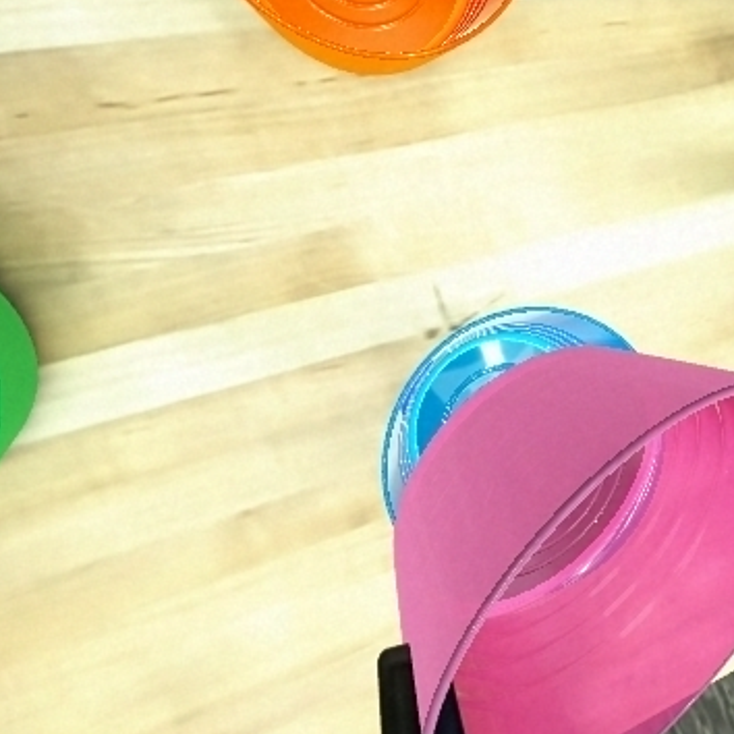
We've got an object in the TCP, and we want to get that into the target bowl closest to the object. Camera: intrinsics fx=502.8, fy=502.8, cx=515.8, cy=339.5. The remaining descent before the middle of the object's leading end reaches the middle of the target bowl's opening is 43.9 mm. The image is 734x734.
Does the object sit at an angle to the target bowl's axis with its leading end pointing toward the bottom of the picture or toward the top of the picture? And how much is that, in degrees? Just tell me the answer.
16° up
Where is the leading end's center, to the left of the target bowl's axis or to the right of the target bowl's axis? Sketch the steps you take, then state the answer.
Leading end at (542, 486), target bowl at (535, 457)
Gap along the axis ≈ 43.9 mm
Pushed straight in, it lands at (501, 441)
Its miss has a component of 35.1 px to the left
Scale that way ≈ 2.45 px/mm
Offset = 35.1 / 2.45 = 14.3 mm
Final answer: Left
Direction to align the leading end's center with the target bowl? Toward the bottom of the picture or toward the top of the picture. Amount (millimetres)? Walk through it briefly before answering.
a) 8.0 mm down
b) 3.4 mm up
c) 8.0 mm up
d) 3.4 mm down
Leading end at (542, 486), target bowl at (535, 457)
Gap along the axis ≈ 43.9 mm
Pushed straight in, it lands at (501, 441)
Its miss has a component of 19.9 px toward the top of the picture
Scale that way ≈ 2.48 px/mm
Offset = 19.9 / 2.48 = 8.0 mm
Final answer: a
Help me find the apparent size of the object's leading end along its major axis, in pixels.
321
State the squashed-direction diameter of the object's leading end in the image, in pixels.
198
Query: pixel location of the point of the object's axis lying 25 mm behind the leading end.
(596, 543)
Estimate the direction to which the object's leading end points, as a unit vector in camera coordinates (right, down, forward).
[-0.53, -0.38, 0.76]
